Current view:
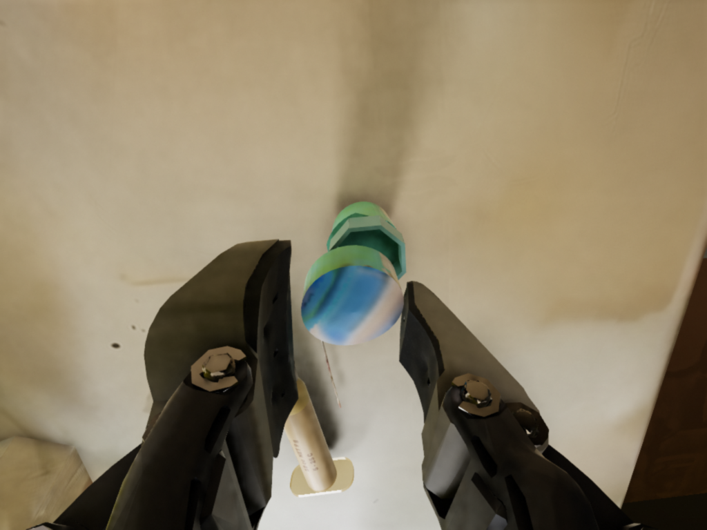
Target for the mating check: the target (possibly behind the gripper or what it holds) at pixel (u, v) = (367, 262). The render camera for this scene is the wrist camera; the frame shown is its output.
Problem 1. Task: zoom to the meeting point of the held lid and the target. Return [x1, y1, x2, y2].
[240, 170, 460, 390]
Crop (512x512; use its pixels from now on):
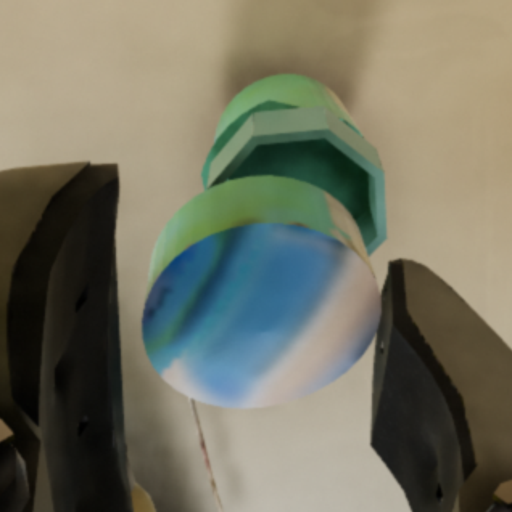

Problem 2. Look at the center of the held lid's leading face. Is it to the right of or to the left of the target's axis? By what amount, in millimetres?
Left, 6.4 mm

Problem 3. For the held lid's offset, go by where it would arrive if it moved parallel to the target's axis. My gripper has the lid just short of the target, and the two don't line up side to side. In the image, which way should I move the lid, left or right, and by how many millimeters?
Right, 6.4 mm

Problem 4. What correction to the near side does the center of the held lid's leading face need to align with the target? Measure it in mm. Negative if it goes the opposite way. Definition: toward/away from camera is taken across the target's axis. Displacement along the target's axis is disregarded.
5.7

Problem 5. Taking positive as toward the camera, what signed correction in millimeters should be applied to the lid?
+5.7 mm

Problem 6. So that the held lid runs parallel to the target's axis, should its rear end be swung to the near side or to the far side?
Near side

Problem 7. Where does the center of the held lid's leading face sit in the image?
(255, 270)

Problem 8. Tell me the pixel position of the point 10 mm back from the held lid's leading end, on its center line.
(255, 312)

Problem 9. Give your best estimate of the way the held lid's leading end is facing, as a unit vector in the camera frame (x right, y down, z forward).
[-0.01, -0.52, 0.86]

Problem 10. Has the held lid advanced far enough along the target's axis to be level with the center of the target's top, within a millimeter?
No

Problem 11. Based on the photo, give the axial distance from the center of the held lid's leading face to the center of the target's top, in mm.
6.1 mm

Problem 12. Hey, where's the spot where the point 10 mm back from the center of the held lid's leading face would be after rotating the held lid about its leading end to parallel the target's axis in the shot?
(255, 307)

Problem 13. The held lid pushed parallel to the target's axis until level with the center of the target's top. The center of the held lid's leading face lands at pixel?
(256, 250)
